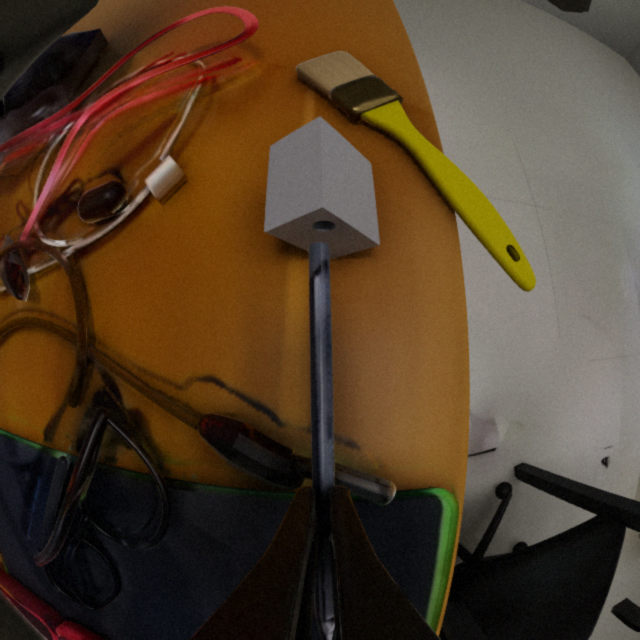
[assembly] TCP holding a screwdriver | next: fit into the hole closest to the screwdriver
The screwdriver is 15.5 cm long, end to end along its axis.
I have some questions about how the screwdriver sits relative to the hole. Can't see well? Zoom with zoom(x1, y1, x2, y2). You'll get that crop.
zoom(250, 200, 380, 330)
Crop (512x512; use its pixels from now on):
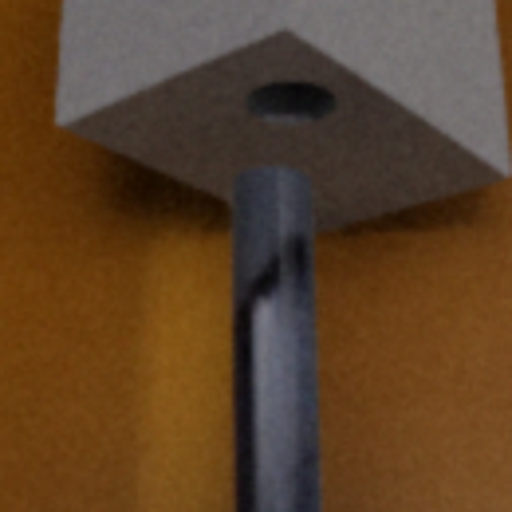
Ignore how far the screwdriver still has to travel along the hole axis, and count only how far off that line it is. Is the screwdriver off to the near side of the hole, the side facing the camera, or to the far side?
near
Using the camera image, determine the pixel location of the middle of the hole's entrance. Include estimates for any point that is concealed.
x=291, y=103
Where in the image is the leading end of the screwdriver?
x=271, y=183
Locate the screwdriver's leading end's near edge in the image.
x=270, y=165
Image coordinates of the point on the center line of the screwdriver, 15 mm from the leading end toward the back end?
x=274, y=347
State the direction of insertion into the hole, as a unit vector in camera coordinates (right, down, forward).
[-0.02, -0.98, 0.19]
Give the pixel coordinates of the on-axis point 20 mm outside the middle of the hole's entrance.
x=296, y=306
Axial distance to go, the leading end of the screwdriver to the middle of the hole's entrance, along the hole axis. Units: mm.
9.8 mm
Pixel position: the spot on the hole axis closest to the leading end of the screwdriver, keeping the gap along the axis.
x=293, y=199
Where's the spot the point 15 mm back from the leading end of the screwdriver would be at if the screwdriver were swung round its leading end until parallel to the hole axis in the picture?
x=274, y=347
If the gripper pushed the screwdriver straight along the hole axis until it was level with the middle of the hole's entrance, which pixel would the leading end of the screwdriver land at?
x=269, y=85
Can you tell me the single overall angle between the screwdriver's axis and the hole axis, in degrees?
0°
